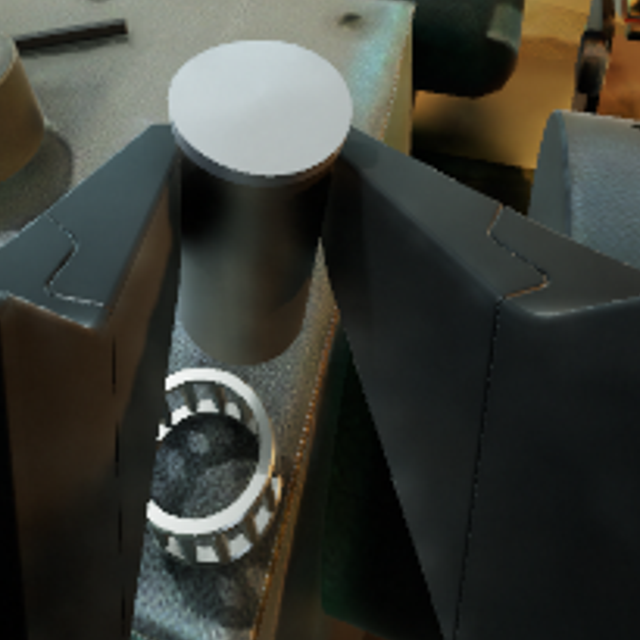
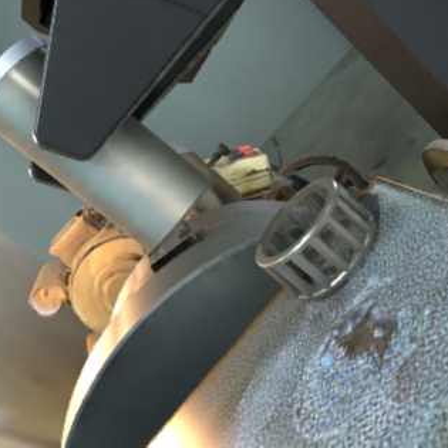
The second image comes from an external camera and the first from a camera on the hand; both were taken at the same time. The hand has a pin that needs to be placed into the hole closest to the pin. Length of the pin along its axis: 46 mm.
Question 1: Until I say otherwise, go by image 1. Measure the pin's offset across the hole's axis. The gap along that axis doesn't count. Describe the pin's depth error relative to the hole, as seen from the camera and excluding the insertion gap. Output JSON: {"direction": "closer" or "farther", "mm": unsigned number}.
{"direction": "farther", "mm": 9.5}
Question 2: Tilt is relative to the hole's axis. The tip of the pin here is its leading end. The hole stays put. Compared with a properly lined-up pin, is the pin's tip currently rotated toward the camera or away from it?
The tip is rotated 4.3° away from the camera.
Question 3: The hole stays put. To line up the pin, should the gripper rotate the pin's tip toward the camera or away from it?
Rotate the tip 4.3° toward the camera.
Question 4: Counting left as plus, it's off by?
-12.6 mm
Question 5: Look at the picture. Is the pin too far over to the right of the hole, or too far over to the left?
right
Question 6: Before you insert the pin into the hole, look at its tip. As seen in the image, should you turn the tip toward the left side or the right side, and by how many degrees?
The right side, 8.8 degrees
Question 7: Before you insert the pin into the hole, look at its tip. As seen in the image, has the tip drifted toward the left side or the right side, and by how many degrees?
The left side, 8.8 degrees
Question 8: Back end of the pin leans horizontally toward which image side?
Right
